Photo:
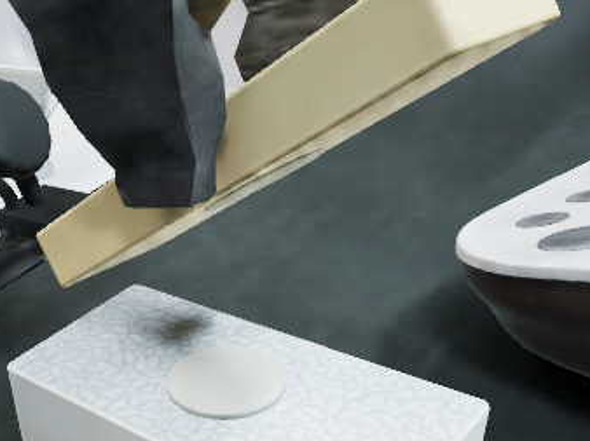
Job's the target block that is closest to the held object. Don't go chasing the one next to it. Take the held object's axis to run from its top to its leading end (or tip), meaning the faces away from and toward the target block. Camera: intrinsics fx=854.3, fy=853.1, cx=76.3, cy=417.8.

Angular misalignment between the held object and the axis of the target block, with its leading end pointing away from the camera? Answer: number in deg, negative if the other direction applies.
-27.2
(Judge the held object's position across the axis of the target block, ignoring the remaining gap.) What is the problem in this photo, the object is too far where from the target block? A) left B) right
B
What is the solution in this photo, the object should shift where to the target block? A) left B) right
A
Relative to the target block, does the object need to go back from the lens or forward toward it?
Forward toward the lens, 5 mm.
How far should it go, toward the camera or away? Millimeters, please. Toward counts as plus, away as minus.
+5 mm
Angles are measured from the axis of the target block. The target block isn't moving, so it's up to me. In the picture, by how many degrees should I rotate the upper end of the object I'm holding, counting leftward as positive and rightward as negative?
-24.2°
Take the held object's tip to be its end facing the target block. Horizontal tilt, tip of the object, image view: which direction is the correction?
Left
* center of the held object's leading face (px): [265, 182]
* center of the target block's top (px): [225, 378]
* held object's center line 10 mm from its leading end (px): [235, 117]
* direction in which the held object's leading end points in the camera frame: [0.44, 0.89, 0.09]
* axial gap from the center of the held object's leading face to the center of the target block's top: 30 mm
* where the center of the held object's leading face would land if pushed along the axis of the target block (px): [263, 358]
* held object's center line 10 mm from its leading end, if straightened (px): [265, 111]
